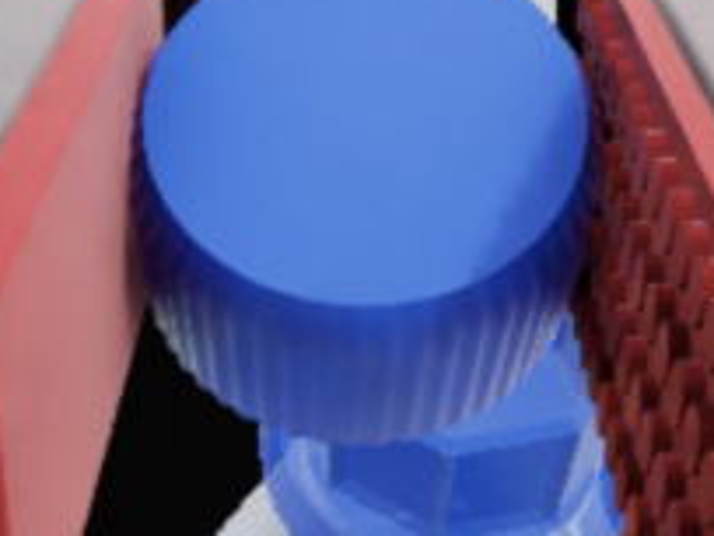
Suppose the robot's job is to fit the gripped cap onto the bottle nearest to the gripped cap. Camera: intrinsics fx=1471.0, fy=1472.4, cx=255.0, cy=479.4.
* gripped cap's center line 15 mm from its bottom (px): (363, 121)
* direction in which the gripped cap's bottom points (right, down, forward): [0.04, 0.39, 0.92]
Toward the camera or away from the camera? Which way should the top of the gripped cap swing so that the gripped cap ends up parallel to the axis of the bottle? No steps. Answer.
away
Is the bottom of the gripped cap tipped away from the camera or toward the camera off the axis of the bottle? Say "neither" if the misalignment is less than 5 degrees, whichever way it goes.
away
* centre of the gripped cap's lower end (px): (357, 251)
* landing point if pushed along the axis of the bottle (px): (353, 311)
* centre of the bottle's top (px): (470, 317)
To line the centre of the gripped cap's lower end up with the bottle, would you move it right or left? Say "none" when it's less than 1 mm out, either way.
right
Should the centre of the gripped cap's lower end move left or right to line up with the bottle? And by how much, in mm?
right, 8.7 mm
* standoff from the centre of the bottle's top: 6.8 mm
